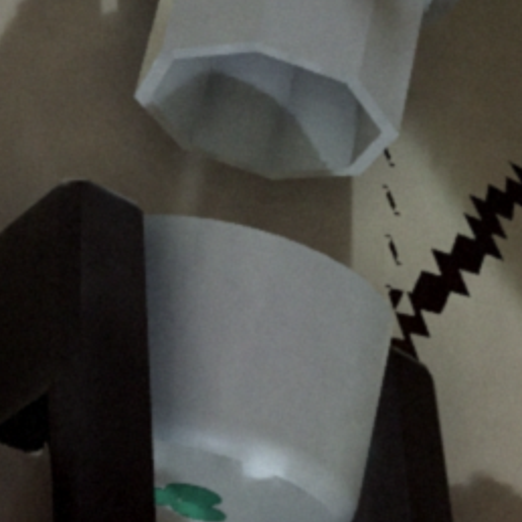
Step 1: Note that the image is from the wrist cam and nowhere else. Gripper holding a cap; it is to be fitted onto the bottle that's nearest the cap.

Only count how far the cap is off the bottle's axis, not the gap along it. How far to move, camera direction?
2 mm toward the camera.
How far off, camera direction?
2 mm too far from the camera.
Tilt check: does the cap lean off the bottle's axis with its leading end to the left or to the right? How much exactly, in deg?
0.5 degrees right
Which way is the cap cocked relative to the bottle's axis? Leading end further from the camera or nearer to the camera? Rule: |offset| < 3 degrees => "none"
none
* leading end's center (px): x=227, y=297
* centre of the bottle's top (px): x=263, y=116
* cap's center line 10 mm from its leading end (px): x=202, y=399
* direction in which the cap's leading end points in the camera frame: [0.21, -0.90, 0.38]
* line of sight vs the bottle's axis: 60.7 degrees
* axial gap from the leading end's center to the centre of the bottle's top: 17 mm
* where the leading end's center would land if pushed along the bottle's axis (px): x=266, y=130
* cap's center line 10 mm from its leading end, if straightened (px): x=203, y=399
